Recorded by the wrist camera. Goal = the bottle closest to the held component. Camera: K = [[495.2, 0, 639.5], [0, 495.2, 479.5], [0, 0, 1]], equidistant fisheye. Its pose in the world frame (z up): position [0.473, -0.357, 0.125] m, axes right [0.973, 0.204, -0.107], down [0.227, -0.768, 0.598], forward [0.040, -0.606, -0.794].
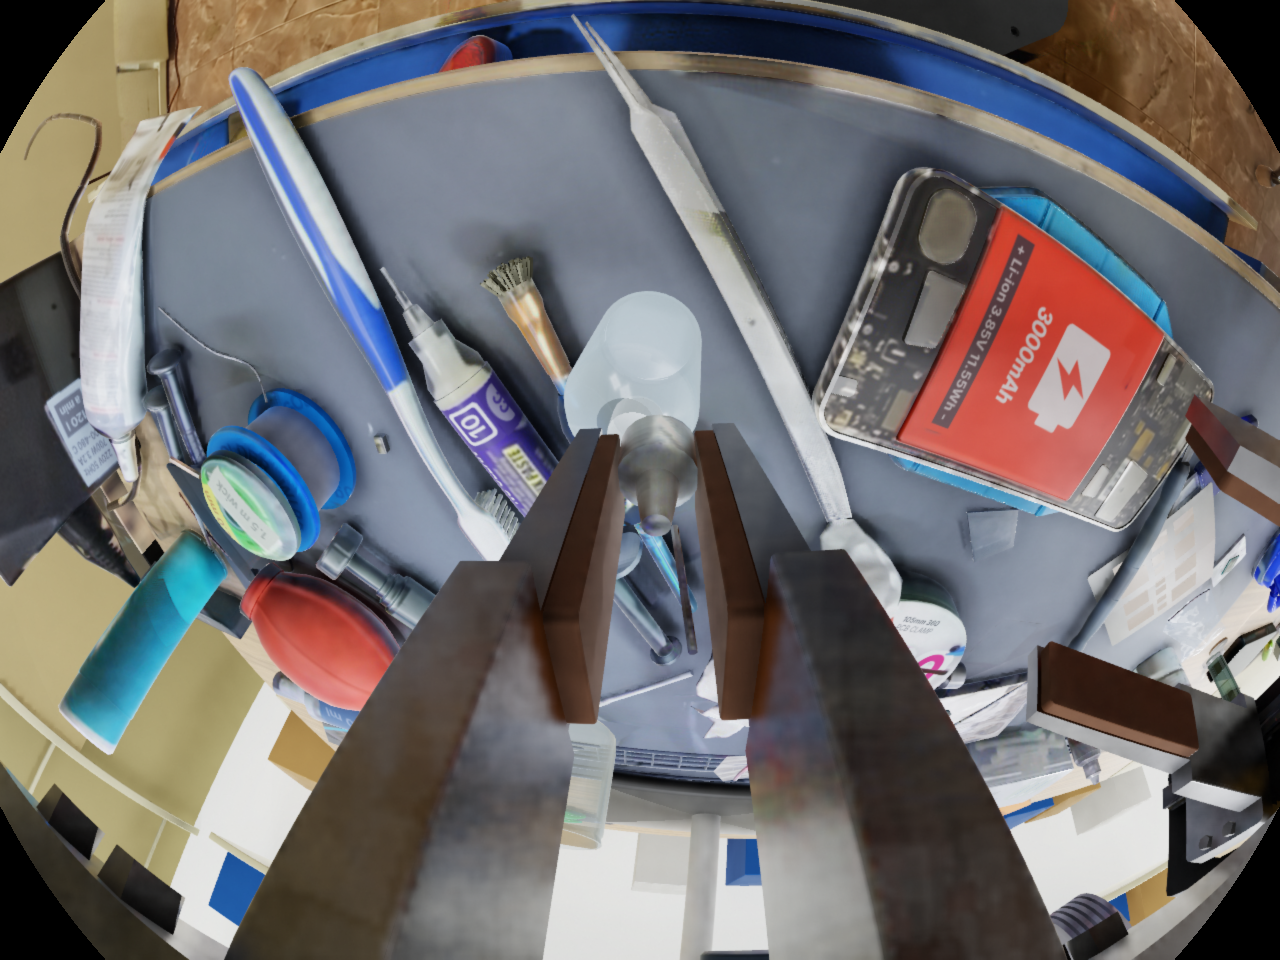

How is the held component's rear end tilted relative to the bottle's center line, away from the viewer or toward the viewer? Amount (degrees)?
1° toward
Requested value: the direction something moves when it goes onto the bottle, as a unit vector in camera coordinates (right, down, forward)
[0.11, -0.60, 0.79]
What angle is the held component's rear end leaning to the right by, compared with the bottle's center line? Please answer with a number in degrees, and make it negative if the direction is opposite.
+3
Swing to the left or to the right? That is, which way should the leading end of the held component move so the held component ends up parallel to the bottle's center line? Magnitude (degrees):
3° right
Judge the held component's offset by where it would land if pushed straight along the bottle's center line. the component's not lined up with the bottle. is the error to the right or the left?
to the right
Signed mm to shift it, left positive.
5 mm
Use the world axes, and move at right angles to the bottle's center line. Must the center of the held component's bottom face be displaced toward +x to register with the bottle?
No
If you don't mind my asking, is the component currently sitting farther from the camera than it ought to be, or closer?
closer
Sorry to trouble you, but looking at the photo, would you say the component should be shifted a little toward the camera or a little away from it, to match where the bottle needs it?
away
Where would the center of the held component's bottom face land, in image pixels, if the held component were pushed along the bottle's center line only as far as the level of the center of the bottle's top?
(659, 437)
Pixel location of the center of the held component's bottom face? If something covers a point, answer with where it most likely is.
(658, 447)
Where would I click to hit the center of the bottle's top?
(634, 436)
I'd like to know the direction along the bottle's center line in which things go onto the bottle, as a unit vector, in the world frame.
[0.00, 0.00, -1.00]
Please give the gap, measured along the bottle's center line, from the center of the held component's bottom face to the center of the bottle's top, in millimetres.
3
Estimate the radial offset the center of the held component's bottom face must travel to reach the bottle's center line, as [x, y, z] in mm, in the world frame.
[-4.5, -1.0, 0.0]
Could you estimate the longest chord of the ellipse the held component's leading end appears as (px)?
76
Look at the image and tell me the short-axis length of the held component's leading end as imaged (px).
63
